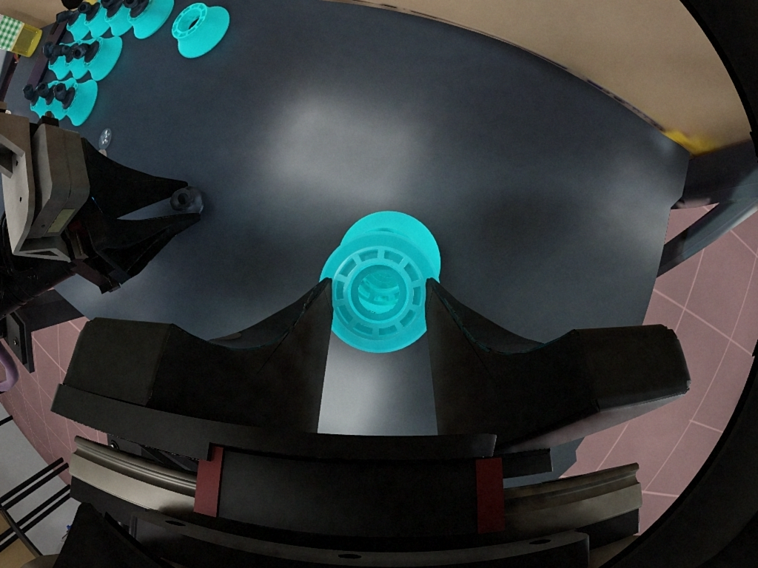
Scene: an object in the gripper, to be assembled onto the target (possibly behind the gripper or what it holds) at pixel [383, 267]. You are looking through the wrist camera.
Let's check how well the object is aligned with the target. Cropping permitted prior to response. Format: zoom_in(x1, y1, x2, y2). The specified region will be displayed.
zoom_in(310, 170, 500, 360)
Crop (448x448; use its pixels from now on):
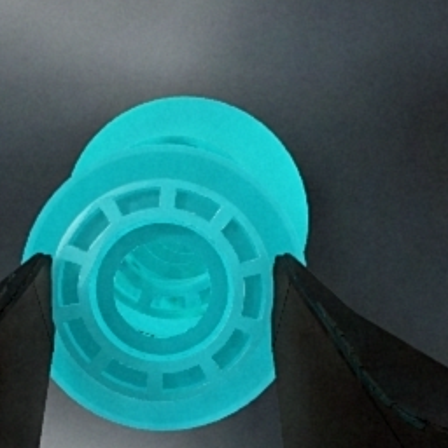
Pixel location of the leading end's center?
(163, 287)
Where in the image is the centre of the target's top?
(172, 229)
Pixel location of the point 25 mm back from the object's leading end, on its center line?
(161, 290)
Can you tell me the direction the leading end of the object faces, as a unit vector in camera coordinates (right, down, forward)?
[0.02, 0.00, 1.00]
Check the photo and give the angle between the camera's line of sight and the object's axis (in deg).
1.5 degrees
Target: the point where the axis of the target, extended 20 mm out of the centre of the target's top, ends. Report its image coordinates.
(160, 238)
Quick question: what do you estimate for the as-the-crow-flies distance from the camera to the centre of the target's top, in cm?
17.9 cm
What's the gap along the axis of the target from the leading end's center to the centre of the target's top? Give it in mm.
Hard to tell from nearly end-on: roughly 0 to 12 mm. A side view would settle it.
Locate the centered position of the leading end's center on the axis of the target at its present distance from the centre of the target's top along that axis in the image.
(168, 232)
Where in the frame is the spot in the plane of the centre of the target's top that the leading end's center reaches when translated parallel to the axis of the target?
(167, 282)
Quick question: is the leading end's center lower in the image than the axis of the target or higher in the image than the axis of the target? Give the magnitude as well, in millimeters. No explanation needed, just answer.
Lower, 12.2 mm
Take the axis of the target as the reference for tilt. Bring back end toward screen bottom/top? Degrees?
Toward screen bottom, 8.3°
